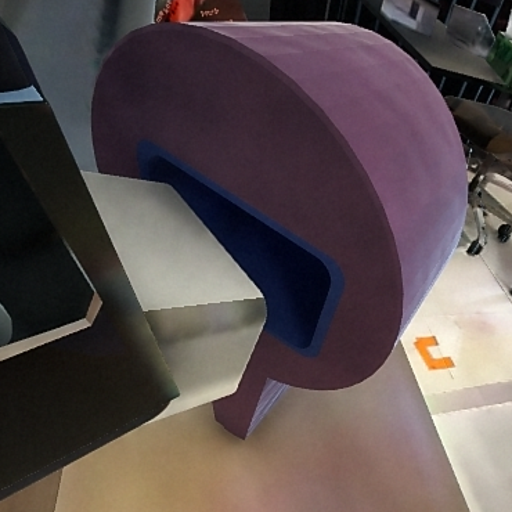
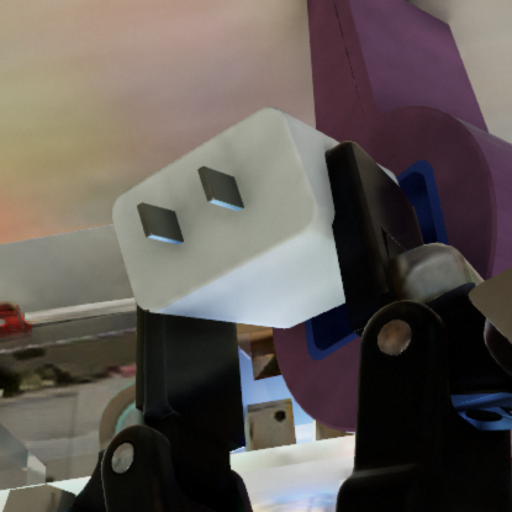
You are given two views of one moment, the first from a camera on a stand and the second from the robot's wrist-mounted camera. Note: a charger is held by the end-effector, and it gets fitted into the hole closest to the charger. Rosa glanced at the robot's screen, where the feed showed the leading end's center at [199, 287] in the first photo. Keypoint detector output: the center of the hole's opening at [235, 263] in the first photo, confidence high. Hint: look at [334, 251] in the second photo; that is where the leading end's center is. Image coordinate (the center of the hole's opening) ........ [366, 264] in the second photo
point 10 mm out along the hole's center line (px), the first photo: [198, 288]
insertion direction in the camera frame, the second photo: [0.81, 0.24, 0.54]
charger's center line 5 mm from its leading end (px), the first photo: [172, 289]
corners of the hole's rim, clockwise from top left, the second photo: [303, 257], [421, 164], [445, 273], [315, 358]
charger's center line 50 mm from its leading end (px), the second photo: [200, 209]
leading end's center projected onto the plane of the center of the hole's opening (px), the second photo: [367, 262]
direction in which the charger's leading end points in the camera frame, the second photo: [0.50, 0.12, 0.86]

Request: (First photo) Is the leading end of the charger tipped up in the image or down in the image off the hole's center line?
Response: down

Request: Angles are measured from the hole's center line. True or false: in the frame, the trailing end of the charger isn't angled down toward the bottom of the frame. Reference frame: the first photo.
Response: True
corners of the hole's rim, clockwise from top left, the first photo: [144, 145], [336, 267], [307, 354], [163, 259]
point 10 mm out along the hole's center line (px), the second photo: [331, 252]
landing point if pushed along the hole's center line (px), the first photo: [234, 263]
